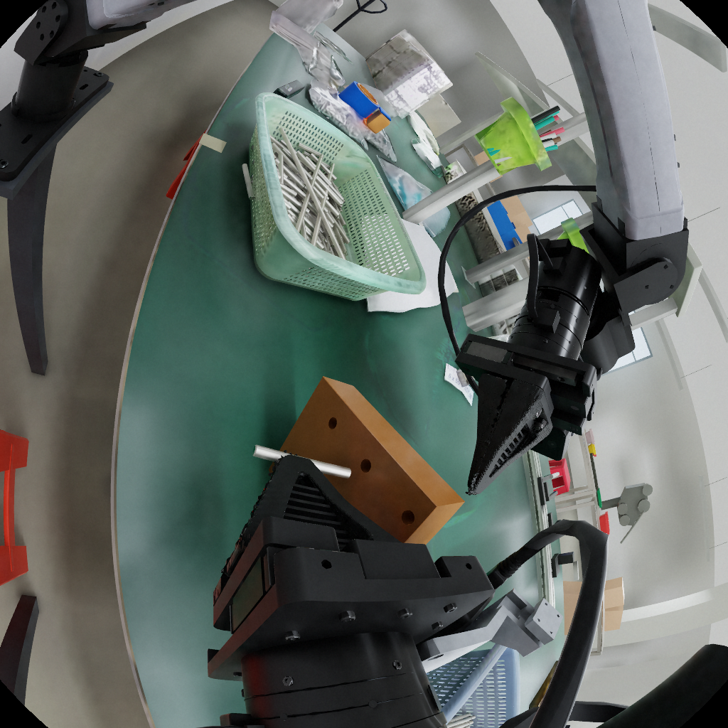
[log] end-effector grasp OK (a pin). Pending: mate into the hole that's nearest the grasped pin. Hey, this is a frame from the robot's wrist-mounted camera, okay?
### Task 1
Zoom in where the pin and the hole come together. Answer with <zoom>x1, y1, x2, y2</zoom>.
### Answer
<zoom>290, 420, 390, 520</zoom>
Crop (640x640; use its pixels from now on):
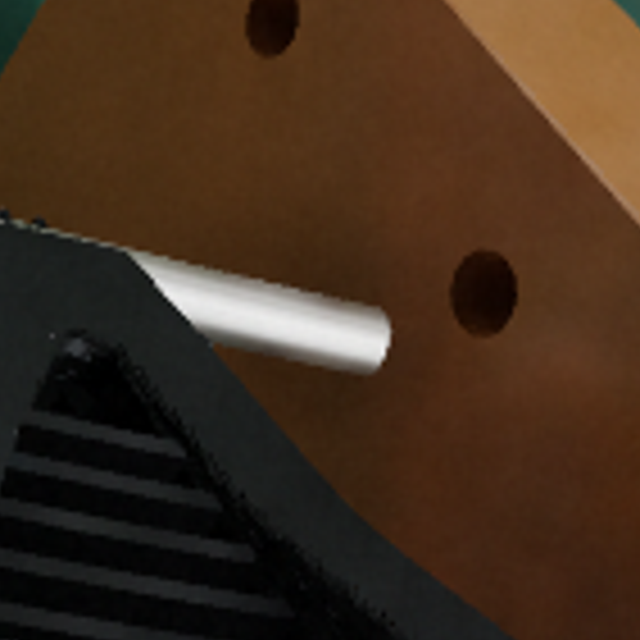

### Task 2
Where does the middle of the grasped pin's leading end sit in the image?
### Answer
[376, 342]

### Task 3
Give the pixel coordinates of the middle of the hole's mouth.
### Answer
[483, 293]

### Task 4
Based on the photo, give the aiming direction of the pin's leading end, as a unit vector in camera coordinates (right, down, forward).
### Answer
[0.84, 0.33, 0.43]

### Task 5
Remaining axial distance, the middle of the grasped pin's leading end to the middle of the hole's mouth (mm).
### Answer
8.9 mm

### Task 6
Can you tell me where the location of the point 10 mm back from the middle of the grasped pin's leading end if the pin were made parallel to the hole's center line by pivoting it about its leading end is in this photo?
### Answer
[292, 338]

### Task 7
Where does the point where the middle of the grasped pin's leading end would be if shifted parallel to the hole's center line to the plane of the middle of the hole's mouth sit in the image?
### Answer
[445, 345]

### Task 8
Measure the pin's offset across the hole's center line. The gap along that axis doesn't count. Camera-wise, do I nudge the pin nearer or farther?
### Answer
nearer

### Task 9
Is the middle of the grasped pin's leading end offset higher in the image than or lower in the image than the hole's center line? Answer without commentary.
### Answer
lower

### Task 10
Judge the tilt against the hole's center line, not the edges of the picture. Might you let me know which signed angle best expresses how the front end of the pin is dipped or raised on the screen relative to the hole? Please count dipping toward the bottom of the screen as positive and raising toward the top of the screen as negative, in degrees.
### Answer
+8°

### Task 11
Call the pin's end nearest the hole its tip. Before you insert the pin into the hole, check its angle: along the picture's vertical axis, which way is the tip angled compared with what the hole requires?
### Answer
Down

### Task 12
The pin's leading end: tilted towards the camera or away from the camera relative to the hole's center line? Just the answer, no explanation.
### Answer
towards

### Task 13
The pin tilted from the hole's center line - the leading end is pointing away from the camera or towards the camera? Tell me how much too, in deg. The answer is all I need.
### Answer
16° towards

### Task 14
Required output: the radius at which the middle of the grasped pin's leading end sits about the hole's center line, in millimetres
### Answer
6.5
